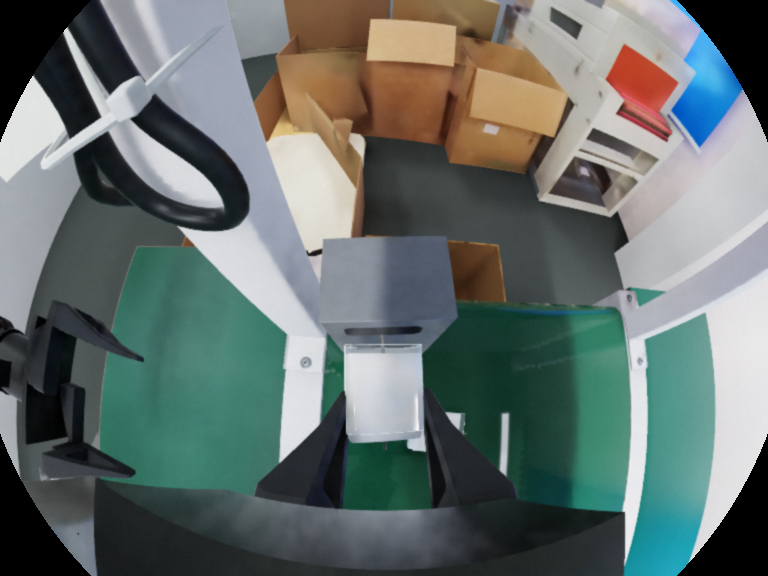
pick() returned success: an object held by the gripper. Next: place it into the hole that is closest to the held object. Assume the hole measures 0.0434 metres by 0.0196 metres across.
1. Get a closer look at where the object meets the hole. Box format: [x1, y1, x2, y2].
[270, 300, 470, 500]
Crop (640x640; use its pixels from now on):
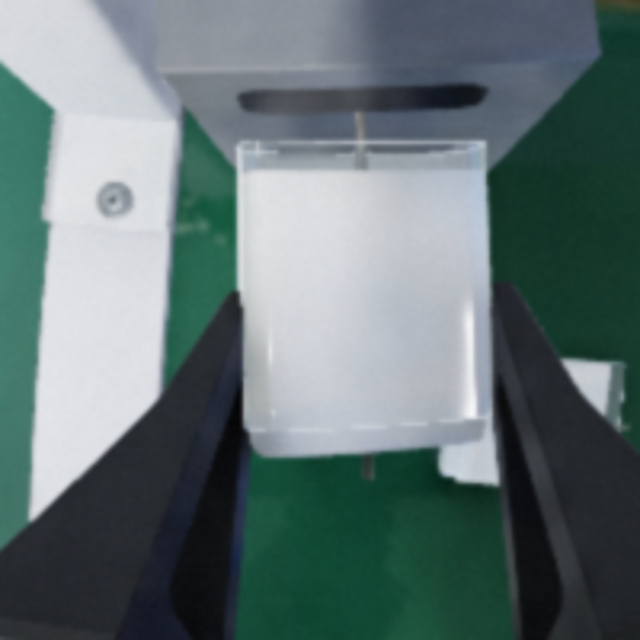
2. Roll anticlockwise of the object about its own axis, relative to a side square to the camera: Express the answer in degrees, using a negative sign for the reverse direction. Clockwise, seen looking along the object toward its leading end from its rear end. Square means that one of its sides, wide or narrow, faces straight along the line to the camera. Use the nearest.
-13
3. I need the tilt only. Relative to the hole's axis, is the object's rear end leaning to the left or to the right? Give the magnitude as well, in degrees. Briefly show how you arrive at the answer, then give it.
Leading end at (360, 111)
50 mm back along its center line: (366, 401)
If it were straight, that would be at (370, 403)
The difference has a component of 3.9 px to the left
At about 6.07 px/mm, that's 3.9 / 6.07 = 0.6 mm
Its rear end leans asin(0.6 / 50) = 1° that way, so its leading end points to the right
=> left, 1 degree
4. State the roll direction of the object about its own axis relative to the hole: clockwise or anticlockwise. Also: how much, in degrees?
clockwise, 12 degrees
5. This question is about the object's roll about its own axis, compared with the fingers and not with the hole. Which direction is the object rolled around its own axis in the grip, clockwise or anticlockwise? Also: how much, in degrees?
clockwise, 15 degrees
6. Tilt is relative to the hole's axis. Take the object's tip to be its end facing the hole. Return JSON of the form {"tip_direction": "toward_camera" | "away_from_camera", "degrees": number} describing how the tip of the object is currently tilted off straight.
{"tip_direction": "toward_camera", "degrees": 3}
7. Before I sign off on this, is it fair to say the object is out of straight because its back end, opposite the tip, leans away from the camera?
Yes
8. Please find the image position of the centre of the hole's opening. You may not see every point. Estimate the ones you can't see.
(362, 100)
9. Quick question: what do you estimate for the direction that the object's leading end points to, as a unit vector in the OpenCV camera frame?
[-0.02, -0.95, 0.32]
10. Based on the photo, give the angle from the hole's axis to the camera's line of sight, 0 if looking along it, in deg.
77 degrees
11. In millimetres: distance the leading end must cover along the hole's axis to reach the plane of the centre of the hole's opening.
2.3 mm
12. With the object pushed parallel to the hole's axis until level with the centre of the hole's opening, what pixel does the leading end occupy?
(359, 98)
